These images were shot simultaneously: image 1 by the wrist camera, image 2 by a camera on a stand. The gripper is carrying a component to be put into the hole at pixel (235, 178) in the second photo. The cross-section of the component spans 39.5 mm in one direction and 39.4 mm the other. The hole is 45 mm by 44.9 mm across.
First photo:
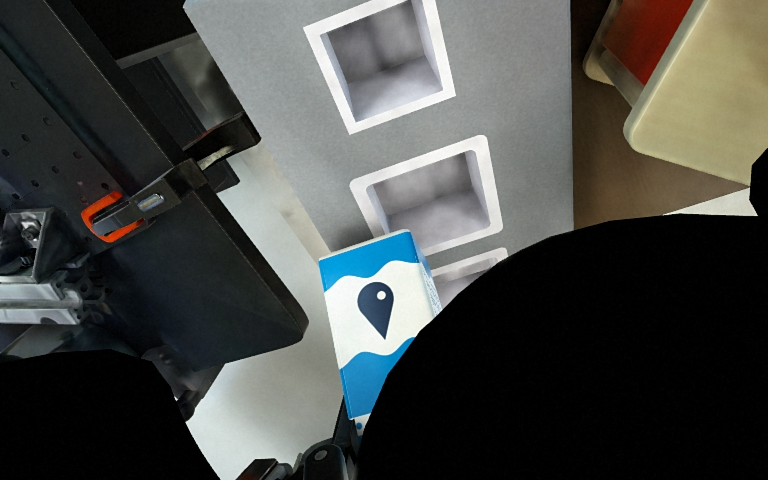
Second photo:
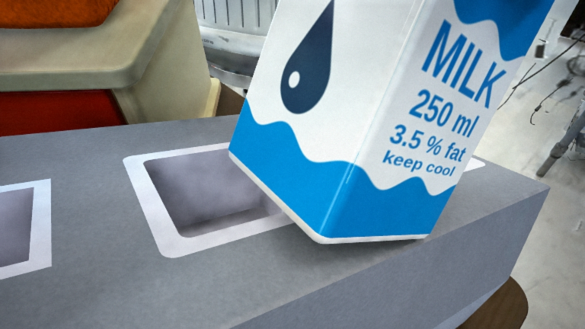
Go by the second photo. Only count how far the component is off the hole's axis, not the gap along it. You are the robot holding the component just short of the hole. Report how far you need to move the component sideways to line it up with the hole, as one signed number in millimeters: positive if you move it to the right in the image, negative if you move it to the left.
-25 mm
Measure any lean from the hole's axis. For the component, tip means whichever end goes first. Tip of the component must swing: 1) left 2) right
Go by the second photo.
2
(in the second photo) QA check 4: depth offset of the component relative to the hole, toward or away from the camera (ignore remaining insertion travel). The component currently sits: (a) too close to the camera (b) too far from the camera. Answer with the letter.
a
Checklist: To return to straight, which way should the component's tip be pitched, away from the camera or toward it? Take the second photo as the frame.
The tip should be pitched 9° away from the camera.
